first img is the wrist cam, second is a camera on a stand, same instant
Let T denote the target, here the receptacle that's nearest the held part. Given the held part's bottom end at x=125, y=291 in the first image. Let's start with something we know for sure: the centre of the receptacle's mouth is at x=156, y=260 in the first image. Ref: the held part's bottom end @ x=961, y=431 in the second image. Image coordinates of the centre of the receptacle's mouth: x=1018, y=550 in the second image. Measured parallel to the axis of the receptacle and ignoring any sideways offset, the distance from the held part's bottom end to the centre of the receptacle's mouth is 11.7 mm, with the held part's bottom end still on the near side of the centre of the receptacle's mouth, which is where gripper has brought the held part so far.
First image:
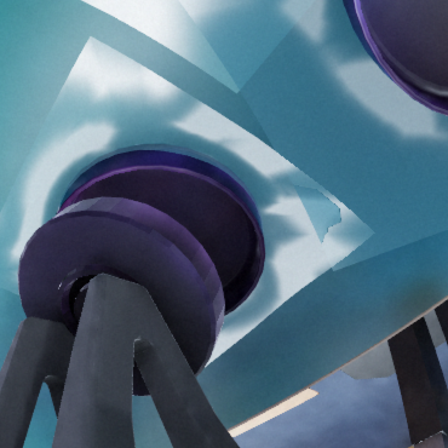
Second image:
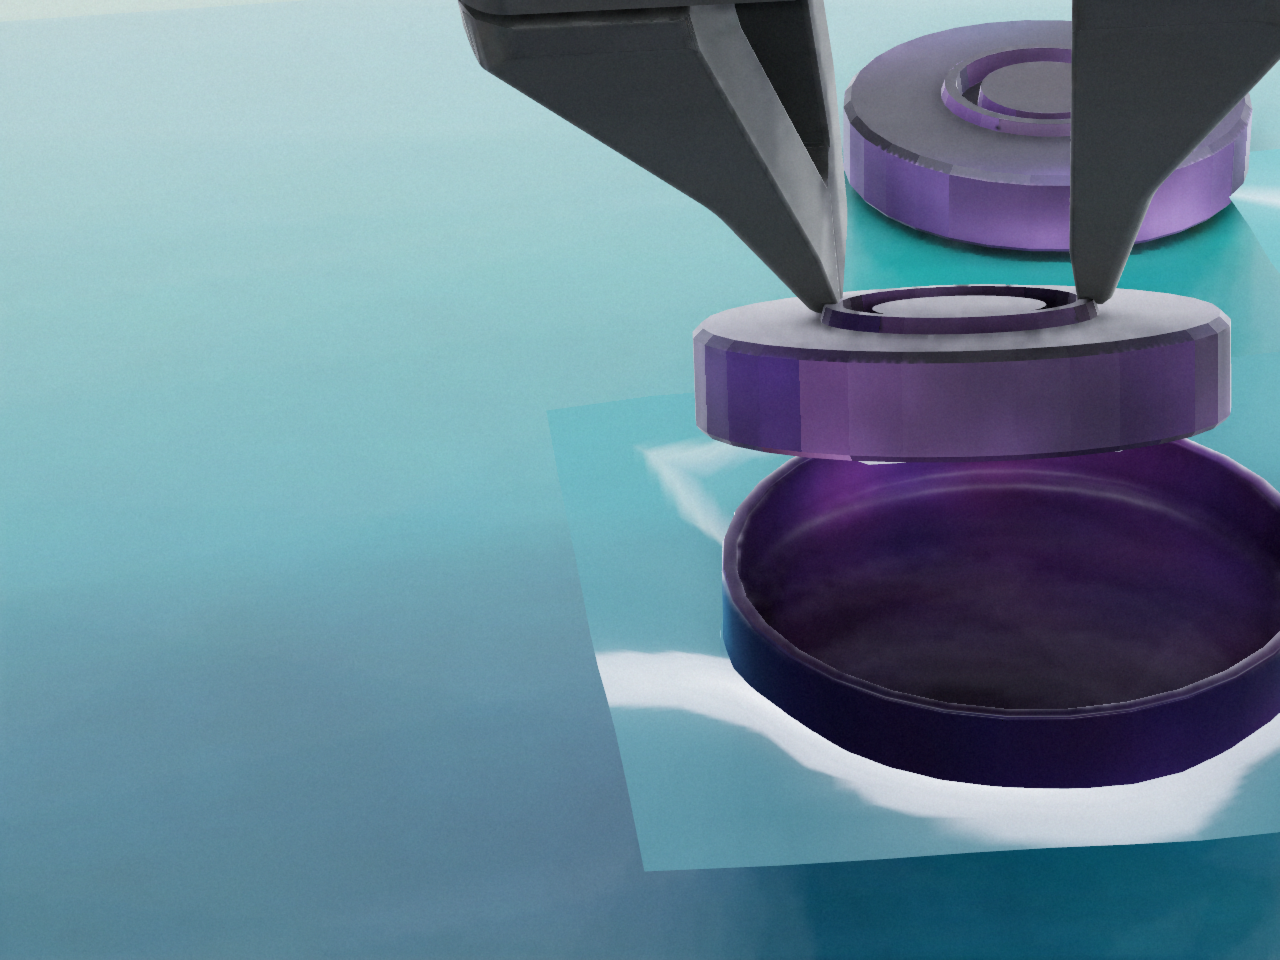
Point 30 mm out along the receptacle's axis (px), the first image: x=146, y=343
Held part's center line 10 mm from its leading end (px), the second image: x=959, y=335
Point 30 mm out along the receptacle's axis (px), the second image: x=1026, y=291
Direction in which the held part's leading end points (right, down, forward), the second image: [0.04, 0.98, 0.17]
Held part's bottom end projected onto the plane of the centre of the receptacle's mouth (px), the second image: x=959, y=528
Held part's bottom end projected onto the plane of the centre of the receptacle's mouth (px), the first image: x=131, y=262
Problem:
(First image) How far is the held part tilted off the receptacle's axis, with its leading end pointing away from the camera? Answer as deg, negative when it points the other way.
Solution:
11
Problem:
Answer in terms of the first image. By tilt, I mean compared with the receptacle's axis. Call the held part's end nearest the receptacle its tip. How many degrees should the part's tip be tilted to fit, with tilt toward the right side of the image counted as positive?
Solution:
-17°
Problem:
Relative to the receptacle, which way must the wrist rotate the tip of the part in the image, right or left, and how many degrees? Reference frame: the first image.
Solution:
Left, 17 degrees
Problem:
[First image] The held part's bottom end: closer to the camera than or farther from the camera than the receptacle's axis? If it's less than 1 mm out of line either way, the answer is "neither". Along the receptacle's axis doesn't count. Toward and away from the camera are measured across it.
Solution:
Farther
